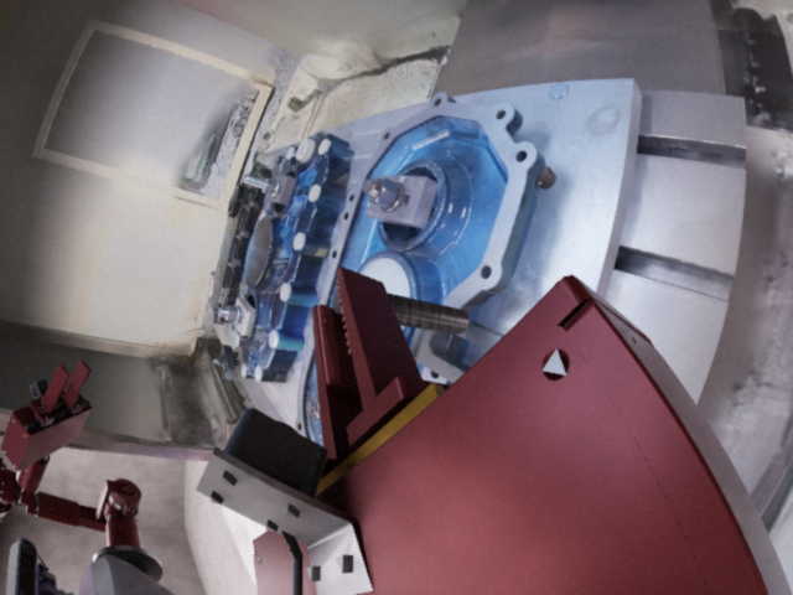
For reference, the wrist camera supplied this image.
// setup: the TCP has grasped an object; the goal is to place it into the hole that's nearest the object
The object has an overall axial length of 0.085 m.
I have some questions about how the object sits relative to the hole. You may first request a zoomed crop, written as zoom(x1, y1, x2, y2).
zoom(320, 220, 520, 420)
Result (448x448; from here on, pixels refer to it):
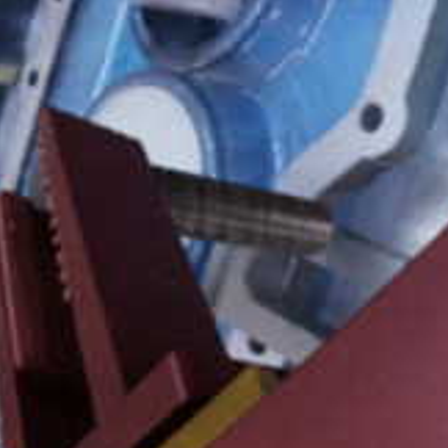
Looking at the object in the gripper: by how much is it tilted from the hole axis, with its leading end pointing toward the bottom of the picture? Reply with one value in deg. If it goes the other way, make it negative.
-1
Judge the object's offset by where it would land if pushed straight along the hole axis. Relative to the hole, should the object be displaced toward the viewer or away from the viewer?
Away from the viewer
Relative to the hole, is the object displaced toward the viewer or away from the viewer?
Toward the viewer
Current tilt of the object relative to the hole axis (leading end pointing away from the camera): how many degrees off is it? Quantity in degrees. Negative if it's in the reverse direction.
+1
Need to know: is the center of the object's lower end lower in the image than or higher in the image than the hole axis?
Higher
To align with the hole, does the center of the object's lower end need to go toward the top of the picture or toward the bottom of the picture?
Down
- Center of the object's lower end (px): (311, 227)
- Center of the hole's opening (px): (305, 294)
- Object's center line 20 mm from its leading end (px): (263, 219)
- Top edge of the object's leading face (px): (315, 200)
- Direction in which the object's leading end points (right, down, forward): [0.74, 0.16, 0.66]
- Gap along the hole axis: 13 mm
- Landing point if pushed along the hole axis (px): (338, 233)
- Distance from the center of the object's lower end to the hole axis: 21 mm
